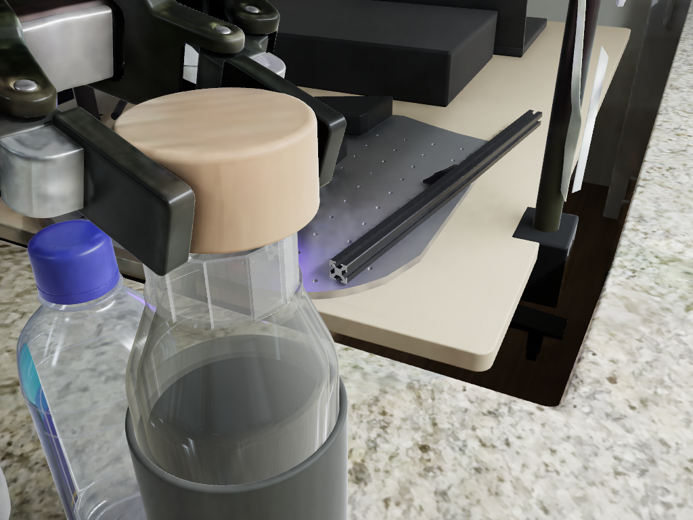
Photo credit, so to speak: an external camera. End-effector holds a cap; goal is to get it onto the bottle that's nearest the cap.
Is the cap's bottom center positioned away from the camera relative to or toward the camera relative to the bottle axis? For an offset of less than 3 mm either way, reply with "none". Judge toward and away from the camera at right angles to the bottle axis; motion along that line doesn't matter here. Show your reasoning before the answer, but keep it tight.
Bottom at (225, 206), bottle at (217, 221)
Gap along the axis ≈ 6.8 mm
Pushed straight on, it lands at (227, 230)
Its miss has a component of 10.4 px toward the camera
Scale that way ≈ 1.88 px/mm
Offset = 10.4 / 1.88 = 5.5 mm
Answer: toward
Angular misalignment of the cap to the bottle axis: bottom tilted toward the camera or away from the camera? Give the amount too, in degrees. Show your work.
Bottom at (225, 206)
20 mm back along its center line: (216, 129)
If it were straight, that would be at (216, 129)
The difference has a component of 0.3 px away from the camera
At about 1.57 px/mm, that's 0.3 / 1.57 = 0.2 mm
Its tail end leans asin(0.2 / 20) = 1° that way, so its bottom points toward the camera
Answer: toward, 1°
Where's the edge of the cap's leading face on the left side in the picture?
(127, 216)
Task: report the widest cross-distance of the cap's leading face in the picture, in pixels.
193 px
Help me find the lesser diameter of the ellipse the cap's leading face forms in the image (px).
85 px
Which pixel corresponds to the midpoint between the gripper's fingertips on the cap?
(271, 197)
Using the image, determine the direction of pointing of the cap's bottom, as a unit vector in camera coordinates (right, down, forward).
[0.01, 0.85, 0.52]
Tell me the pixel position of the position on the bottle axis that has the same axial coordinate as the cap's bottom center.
(214, 197)
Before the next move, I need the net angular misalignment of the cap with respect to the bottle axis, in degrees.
1°
